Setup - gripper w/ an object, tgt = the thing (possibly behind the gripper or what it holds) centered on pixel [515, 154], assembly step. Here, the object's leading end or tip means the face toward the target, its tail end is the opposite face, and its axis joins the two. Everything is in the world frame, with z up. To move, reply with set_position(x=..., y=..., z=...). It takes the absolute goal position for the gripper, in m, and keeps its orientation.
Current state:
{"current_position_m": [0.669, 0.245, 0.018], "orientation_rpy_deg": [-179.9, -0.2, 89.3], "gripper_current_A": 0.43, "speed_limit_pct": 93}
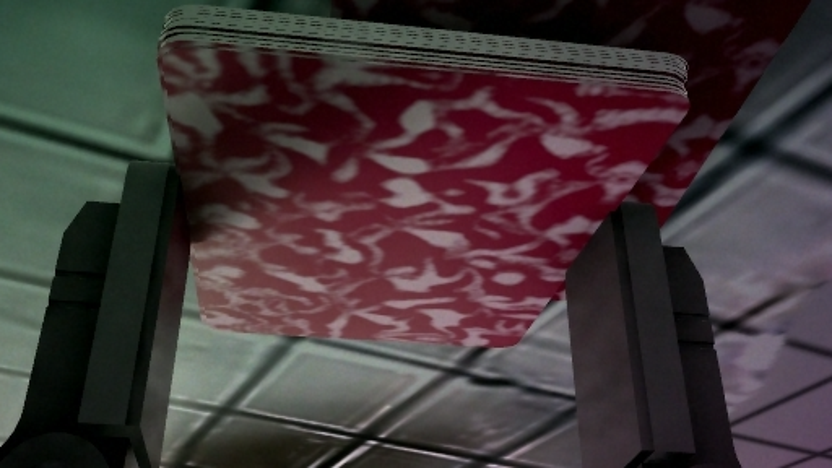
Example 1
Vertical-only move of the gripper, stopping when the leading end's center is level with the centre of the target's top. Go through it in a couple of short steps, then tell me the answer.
Now at [0.669, 0.245, 0.018]
Move by [0.000, 0.000, -0.008]
x: 0.669 + 0.000 = 0.669
y: 0.245 + 0.000 = 0.245
z: 0.018 - 0.008 = 0.010
Final answer: set_position(x=0.669, y=0.245, z=0.010)

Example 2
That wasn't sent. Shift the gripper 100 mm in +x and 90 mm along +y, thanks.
set_position(x=0.769, y=0.335, z=0.018)

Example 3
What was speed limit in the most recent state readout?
93%
